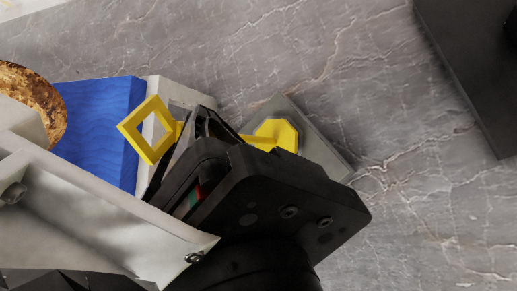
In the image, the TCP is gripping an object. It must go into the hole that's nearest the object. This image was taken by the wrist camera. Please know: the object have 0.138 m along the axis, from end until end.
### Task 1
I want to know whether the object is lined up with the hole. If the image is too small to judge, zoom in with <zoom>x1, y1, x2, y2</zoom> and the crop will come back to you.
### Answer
<zoom>110, 30, 340, 260</zoom>
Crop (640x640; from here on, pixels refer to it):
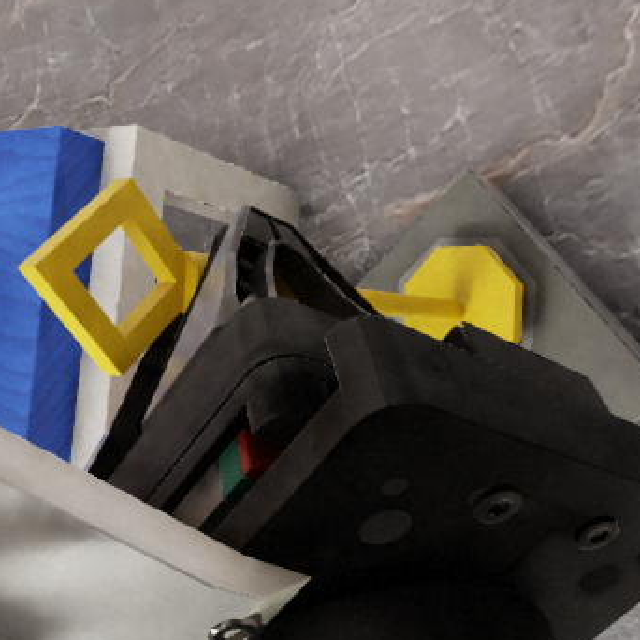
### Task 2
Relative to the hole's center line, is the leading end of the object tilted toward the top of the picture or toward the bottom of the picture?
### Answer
up
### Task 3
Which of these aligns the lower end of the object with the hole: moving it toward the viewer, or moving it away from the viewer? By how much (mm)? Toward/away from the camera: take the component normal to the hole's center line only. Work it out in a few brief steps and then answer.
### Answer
Leading end at (465, 312), hole at (462, 312)
Gap along the axis ≈ 4.9 mm
Pushed straight in, it lands at (471, 313)
Its miss has a component of 9.4 px toward the viewer
Scale that way ≈ 3.02 px/mm
Offset = 9.4 / 3.02 = 3.1 mm
So: 3.1 mm away
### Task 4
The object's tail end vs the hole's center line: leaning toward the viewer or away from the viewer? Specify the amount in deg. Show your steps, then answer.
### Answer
If it were straight, the object would be seen about 24° from end-on
It's seen about 32° from end-on
Its tail end leans 32 - 24 = 8° away from the viewer, so its leading end points toward the viewer
So: 8° away
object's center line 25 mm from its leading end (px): (417, 307)
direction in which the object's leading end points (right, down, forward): [0.57, 0.04, 0.82]
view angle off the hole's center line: 24°
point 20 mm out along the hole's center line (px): (434, 304)
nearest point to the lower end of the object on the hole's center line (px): (456, 310)
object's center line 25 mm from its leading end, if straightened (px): (428, 301)
